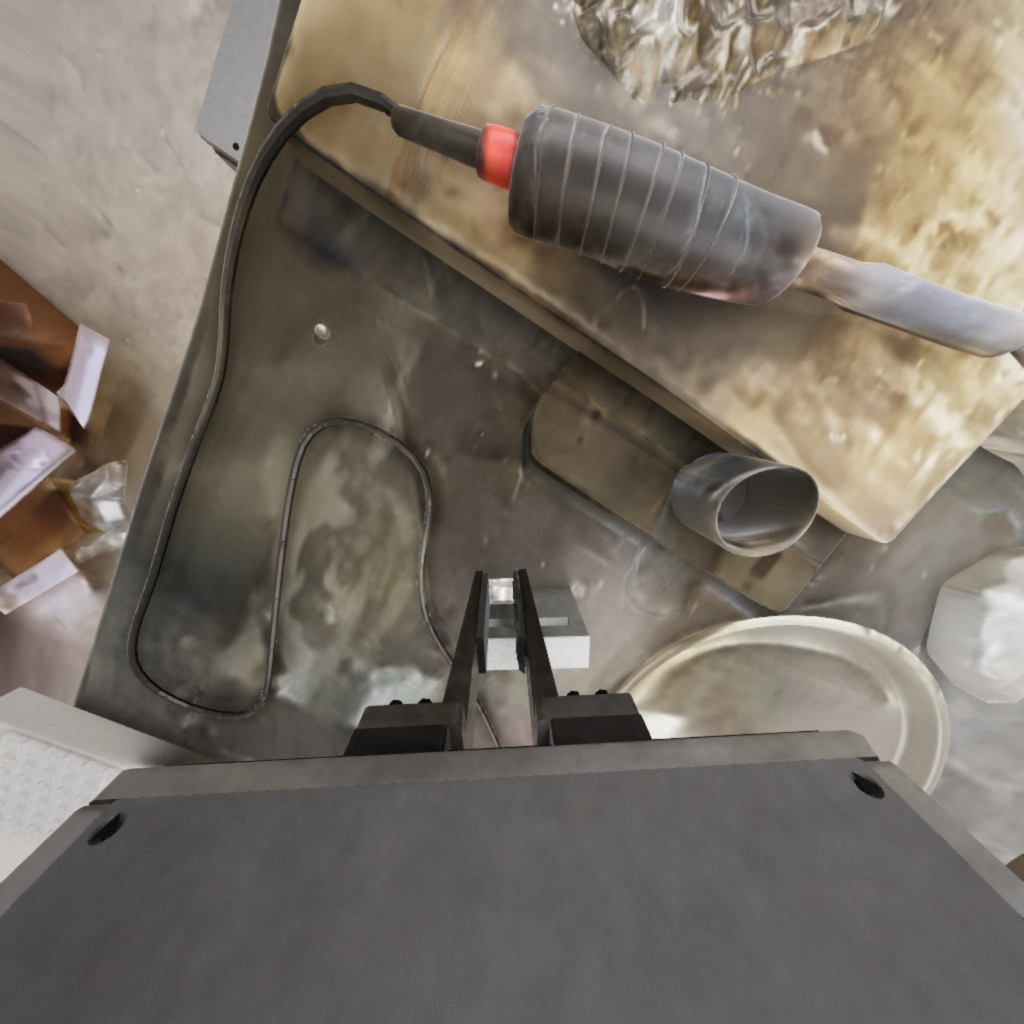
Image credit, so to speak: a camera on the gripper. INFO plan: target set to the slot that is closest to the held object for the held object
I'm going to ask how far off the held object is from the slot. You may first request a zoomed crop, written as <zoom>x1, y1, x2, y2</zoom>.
<zoom>460, 560, 560, 660</zoom>
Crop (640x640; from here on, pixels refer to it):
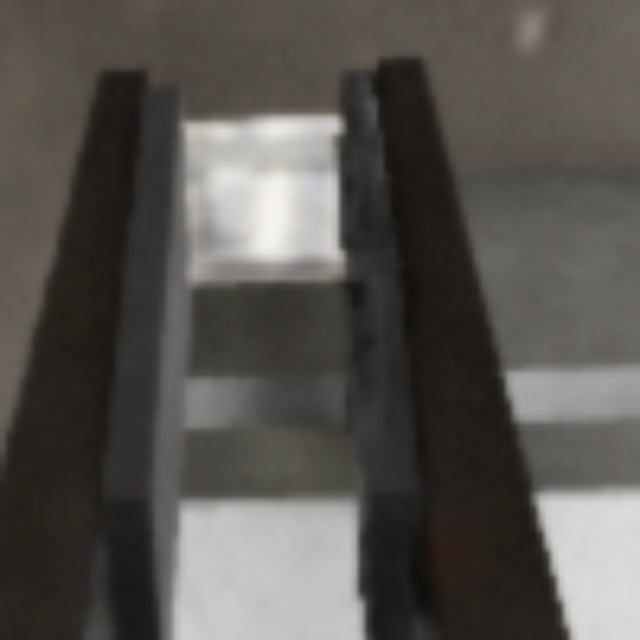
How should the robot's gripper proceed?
Swing the held object's back end 20° to the near side, pivoting on its leading end. Move the held object 1.8 mm left and 3.4 mm to the far side. Then push it straight in.
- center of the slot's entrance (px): (252, 401)
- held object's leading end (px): (269, 277)
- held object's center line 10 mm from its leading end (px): (265, 155)
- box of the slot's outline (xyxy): [142, 374, 360, 430]
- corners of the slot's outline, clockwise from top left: (149, 379), (358, 374), (360, 424), (142, 430)
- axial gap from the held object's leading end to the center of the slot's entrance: 14.0 mm
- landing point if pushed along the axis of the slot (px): (274, 423)
